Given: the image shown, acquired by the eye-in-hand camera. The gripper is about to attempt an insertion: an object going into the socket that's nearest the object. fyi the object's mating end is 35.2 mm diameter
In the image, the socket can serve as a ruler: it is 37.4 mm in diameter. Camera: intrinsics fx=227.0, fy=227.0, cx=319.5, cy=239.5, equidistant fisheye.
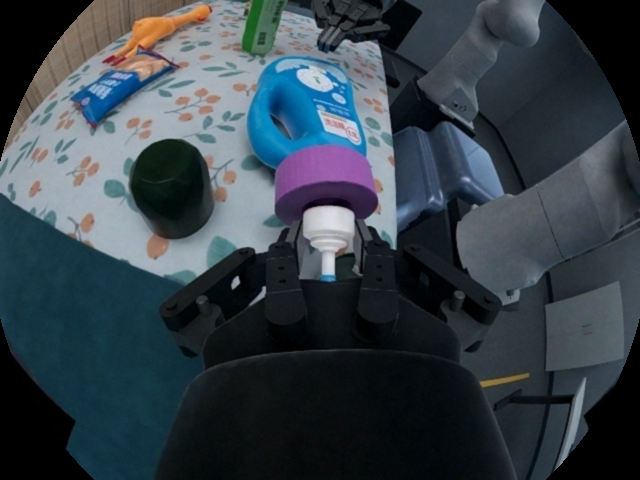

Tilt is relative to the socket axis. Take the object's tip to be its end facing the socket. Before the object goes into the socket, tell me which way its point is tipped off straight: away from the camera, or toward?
Toward
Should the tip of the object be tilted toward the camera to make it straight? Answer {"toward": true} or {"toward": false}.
{"toward": false}
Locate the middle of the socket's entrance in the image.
(327, 211)
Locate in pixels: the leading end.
(328, 214)
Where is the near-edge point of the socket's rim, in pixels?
(325, 197)
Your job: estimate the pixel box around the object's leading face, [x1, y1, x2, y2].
[303, 205, 354, 222]
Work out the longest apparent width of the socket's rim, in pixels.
52
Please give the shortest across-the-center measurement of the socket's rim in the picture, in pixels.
24
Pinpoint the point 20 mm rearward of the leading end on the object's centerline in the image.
(328, 243)
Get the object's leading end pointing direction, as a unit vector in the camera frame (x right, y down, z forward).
[0.02, -0.97, 0.23]
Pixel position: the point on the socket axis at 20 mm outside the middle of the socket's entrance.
(329, 237)
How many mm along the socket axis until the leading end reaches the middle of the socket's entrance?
4.3 mm
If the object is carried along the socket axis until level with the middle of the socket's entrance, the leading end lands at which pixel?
(328, 209)
